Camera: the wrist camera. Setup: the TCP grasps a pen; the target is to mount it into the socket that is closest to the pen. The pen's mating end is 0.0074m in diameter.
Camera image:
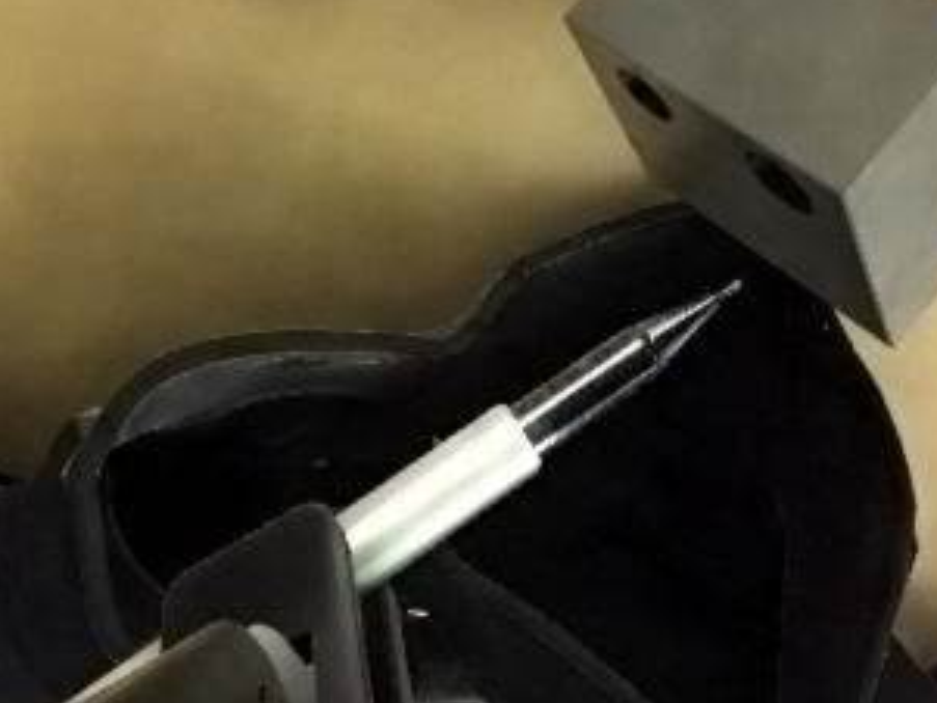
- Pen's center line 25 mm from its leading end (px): (584, 391)
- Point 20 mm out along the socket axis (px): (686, 287)
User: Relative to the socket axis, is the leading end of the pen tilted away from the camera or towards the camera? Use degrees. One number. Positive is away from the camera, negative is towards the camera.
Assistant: 1
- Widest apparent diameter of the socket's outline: 80 px
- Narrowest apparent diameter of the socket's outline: 22 px
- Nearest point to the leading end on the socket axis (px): (707, 264)
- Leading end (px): (739, 282)
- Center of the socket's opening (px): (779, 183)
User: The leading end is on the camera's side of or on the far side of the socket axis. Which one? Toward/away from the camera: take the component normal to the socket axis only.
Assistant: Camera's side
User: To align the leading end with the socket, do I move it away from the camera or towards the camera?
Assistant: Away
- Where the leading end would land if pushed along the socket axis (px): (812, 198)
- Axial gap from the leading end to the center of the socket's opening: 15.6 mm
